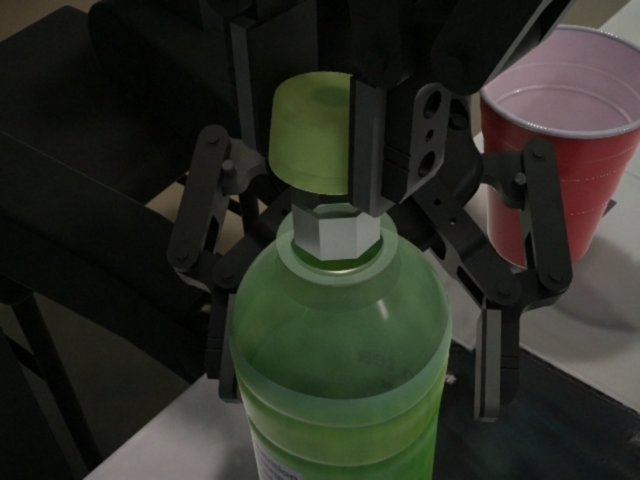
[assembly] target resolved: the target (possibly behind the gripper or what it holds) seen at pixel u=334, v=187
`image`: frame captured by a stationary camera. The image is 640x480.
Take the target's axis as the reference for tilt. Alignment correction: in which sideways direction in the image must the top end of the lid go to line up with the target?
Left
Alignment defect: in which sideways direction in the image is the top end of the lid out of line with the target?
Right
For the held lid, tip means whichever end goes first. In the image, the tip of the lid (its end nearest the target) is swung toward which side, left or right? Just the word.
left
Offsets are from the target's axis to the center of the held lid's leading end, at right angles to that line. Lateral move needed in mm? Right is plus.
1.6 mm
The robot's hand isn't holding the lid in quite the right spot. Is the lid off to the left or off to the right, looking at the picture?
It's off to the left.
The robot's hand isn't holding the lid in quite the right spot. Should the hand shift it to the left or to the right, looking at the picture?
It should shift it to the right.
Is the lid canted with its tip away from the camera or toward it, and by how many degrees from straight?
Tip toward the camera, 9°
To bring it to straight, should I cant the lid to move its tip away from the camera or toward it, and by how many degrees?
Tip away from the camera, 9°
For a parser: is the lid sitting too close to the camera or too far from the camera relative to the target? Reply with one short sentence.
It is too far from the camera.
